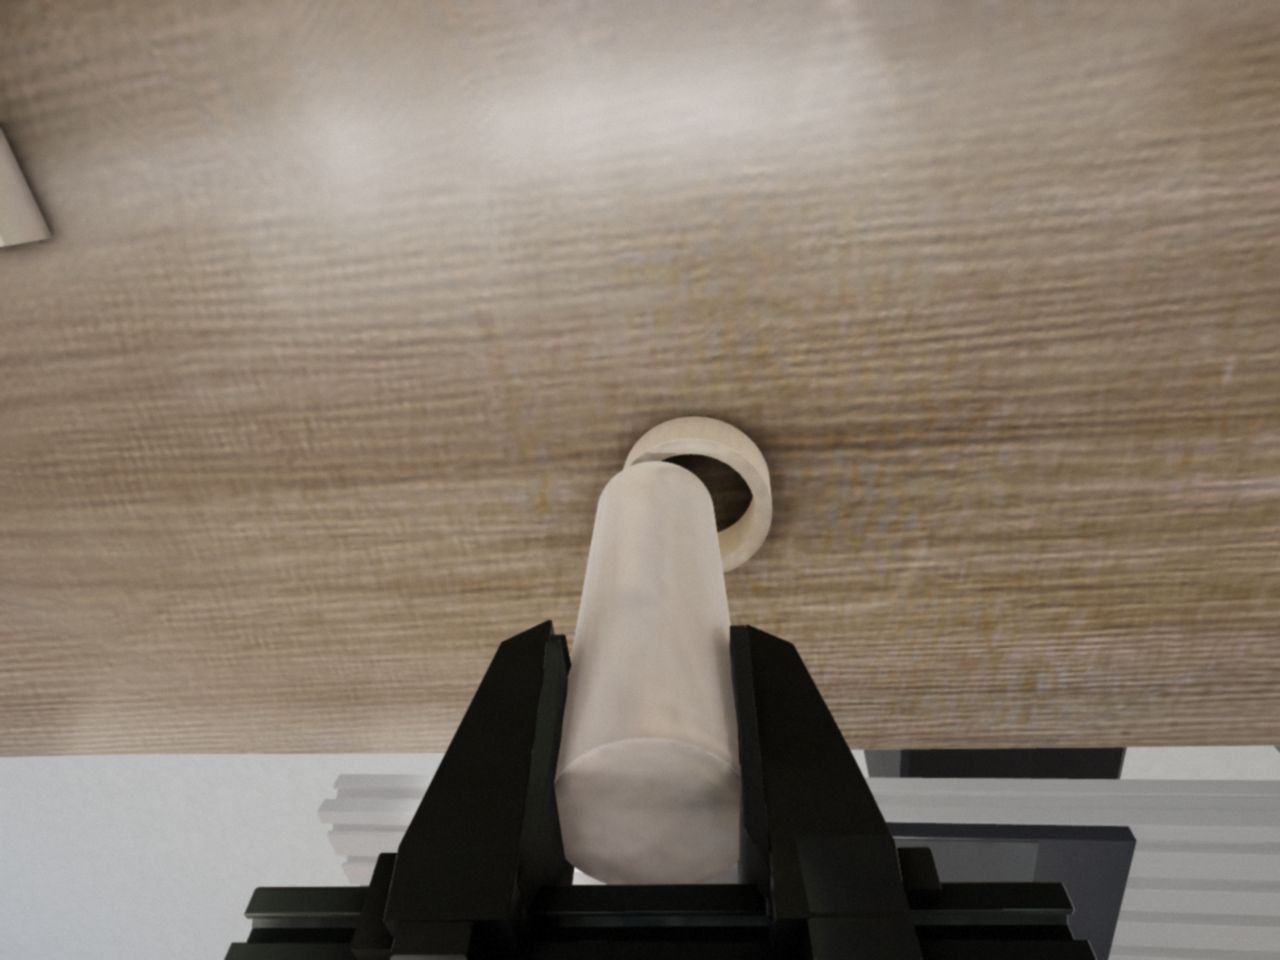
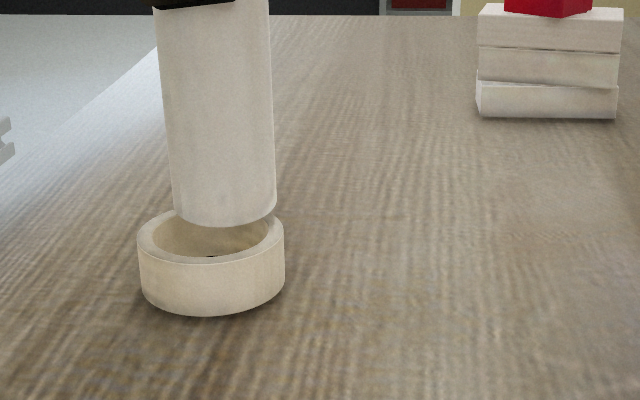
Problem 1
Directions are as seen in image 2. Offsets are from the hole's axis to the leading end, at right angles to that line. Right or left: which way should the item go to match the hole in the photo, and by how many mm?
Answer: Left, 4.8 mm
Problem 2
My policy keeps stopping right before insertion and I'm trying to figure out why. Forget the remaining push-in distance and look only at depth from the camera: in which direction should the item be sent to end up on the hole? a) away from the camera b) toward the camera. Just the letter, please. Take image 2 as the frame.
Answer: b
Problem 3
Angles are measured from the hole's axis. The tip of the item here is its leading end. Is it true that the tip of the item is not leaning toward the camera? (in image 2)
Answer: Yes
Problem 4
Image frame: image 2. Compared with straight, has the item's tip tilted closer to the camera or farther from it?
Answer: Farther from the camera.
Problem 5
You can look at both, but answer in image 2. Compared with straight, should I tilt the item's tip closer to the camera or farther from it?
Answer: Closer to the camera.
